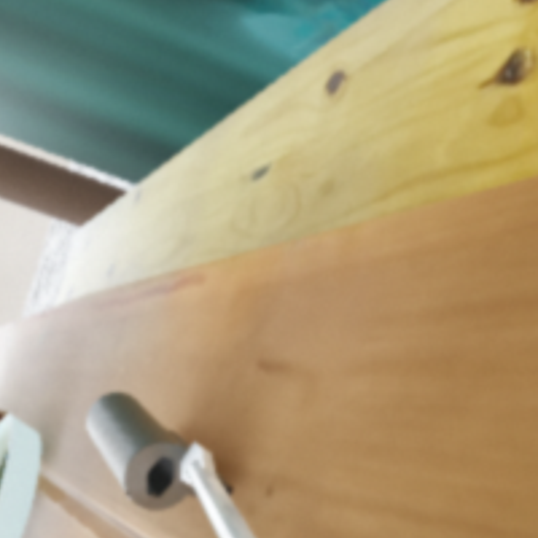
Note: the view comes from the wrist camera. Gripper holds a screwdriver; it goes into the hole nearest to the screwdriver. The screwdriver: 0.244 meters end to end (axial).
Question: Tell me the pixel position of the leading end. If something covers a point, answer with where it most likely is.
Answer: (188, 453)
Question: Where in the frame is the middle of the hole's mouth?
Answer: (160, 477)
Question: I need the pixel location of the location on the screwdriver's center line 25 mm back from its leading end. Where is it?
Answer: (205, 482)
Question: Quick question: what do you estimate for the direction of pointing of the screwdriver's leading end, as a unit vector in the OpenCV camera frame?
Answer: [-0.04, -0.04, 1.00]
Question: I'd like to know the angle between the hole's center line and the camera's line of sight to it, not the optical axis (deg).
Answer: 26
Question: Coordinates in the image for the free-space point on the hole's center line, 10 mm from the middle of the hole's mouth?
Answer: (170, 490)
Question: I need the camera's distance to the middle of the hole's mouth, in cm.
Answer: 20.9 cm
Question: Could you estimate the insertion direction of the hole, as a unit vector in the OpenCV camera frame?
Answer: [-0.19, -0.09, 0.98]
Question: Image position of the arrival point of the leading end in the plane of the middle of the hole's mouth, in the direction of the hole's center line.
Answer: (188, 453)
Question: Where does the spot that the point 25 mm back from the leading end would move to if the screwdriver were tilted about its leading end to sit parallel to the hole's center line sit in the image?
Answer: (220, 486)
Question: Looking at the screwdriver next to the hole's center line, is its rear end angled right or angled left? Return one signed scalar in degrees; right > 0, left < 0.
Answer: -9
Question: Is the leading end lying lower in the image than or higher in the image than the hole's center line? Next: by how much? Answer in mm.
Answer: 6 mm higher
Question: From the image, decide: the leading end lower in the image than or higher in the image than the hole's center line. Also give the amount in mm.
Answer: 6 mm higher
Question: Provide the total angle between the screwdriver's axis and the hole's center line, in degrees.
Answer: 9
